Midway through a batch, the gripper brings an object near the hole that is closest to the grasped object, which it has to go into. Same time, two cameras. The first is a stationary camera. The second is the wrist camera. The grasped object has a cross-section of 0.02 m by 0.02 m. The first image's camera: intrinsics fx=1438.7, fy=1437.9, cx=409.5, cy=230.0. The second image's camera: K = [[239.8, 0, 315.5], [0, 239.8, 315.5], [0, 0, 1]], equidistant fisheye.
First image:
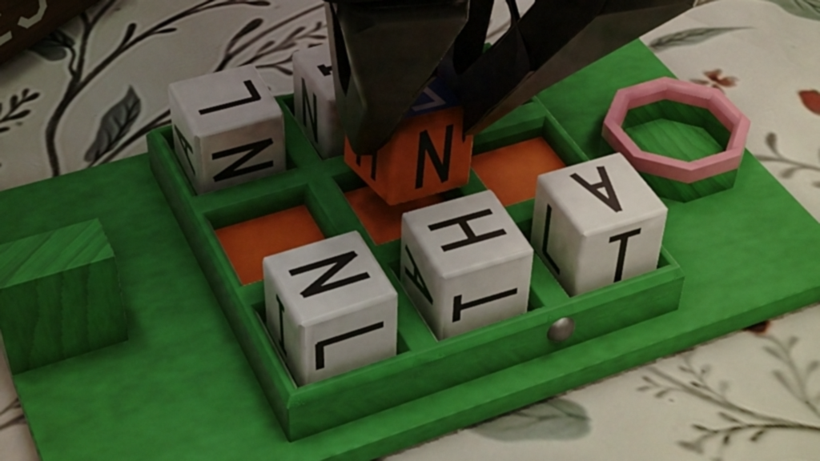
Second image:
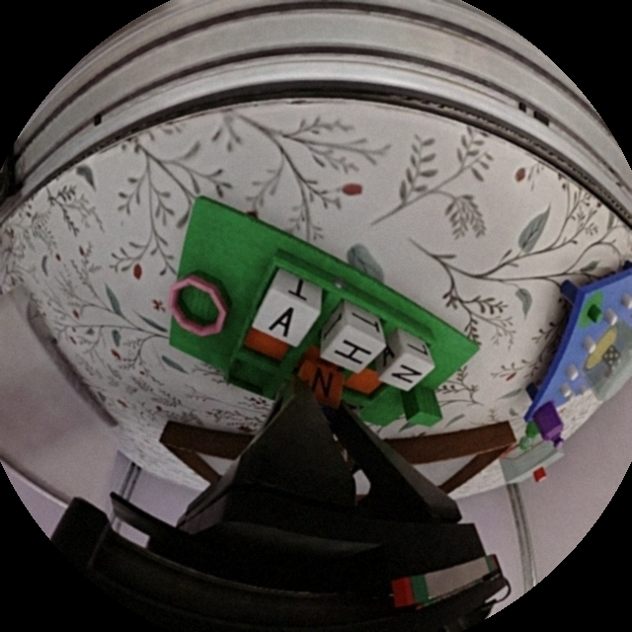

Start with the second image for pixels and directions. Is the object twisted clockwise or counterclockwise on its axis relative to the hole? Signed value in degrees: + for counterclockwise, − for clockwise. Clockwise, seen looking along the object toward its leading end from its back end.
6
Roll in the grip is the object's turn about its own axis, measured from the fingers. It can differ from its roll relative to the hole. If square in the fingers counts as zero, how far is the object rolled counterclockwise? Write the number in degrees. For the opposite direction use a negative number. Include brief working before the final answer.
Across its leading end, its midline runs from [300, 368] to [336, 383]
Square in the fingers, that would run from [302, 366] to [334, 385]
So it's rolled about 13° counterclockwise
So: 13
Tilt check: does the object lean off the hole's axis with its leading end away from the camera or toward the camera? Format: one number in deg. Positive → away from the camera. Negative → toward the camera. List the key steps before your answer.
If it were straight, the object would be seen about 49° from end-on
It's seen about 53° from end-on
Its back end leans 53 - 49 = 4° away from the camera, so its leading end points toward the camera
So: -4
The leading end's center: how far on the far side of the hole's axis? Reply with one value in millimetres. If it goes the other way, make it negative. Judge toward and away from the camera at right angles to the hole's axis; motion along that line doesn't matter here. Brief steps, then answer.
The second image: leading end at [318, 376], hole at [319, 368]
The first image: leading end at [405, 174], hole at [403, 194]
Let g be the gap along the axis, d the offset away from the second image's camera, and s the offset to the right in the second image
s ≈ -0.1 mm
In the second image it looks 4.0 mm out along the axis: 0.73 g + 0.68 d = 4.0
In the first image it looks 0.4 mm across the axis (right is positive): -0.78 d - 0.62 s = 0.4
Solving: g = 5.9 mm, d = -0.4 mm
So: -0.4
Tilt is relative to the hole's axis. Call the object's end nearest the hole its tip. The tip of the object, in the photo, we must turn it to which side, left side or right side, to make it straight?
left
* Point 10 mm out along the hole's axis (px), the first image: [404, 159]
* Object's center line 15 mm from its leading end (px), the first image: [410, 113]
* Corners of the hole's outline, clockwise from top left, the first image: [331, 176], [429, 148], [476, 213], [375, 244]
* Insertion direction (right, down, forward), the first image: [-0.02, 0.73, 0.68]
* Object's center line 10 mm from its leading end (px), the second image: [314, 392]
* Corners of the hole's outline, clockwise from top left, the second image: [309, 345], [351, 362], [328, 387], [290, 372]
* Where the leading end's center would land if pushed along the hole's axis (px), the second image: [319, 367]
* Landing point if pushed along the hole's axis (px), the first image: [405, 195]
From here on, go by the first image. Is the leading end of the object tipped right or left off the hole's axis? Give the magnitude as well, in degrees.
Left, 3°
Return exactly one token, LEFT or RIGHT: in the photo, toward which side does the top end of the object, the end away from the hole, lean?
RIGHT
